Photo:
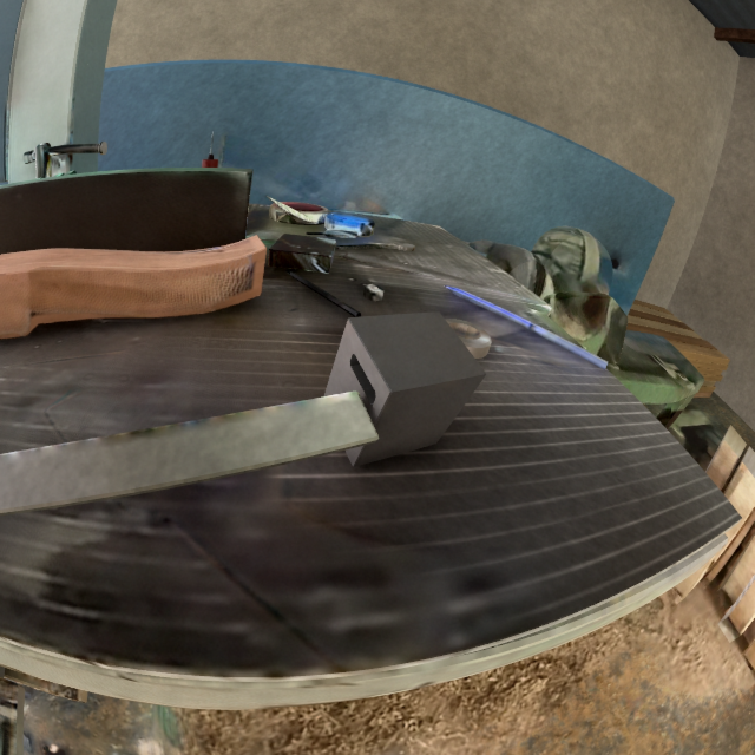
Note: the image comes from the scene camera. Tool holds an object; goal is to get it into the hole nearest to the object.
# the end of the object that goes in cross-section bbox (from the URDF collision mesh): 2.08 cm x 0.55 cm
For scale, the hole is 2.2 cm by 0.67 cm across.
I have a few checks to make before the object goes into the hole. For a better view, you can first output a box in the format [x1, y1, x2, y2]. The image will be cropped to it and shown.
[150, 290, 450, 590]
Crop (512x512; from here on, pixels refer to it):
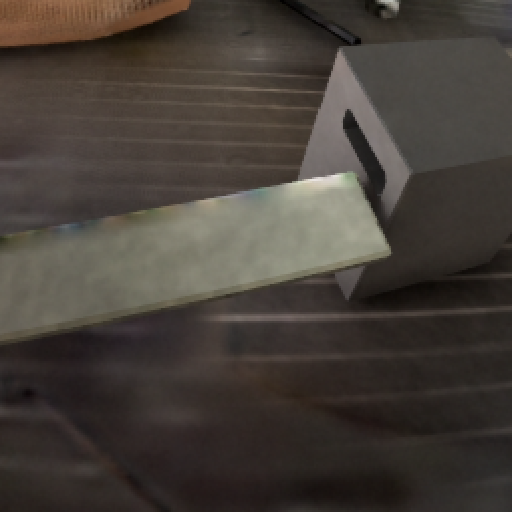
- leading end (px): (374, 215)
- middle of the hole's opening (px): (363, 150)
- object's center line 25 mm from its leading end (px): (264, 241)
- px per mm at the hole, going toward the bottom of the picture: 4.5
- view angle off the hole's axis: 63 degrees
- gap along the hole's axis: 0.14 cm
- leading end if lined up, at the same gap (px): (357, 151)
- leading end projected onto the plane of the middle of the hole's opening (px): (379, 213)
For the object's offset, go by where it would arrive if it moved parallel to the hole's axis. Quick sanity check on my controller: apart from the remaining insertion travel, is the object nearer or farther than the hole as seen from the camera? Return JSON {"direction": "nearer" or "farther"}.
{"direction": "nearer"}
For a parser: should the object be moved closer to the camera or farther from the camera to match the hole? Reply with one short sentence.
It should be moved farther from the camera.
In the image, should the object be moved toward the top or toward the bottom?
Top
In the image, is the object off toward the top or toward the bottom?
Bottom
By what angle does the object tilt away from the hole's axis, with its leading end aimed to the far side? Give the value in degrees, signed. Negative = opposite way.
-4
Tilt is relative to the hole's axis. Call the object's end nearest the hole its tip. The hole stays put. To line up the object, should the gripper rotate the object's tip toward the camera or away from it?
Rotate the tip 4° away from the camera.
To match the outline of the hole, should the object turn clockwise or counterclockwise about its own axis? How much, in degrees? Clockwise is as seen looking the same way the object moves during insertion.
11 degrees counterclockwise
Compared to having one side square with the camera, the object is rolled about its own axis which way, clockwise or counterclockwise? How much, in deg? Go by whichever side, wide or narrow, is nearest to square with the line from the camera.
19 degrees counterclockwise
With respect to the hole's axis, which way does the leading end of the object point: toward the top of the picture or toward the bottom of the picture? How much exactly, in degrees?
2 degrees up
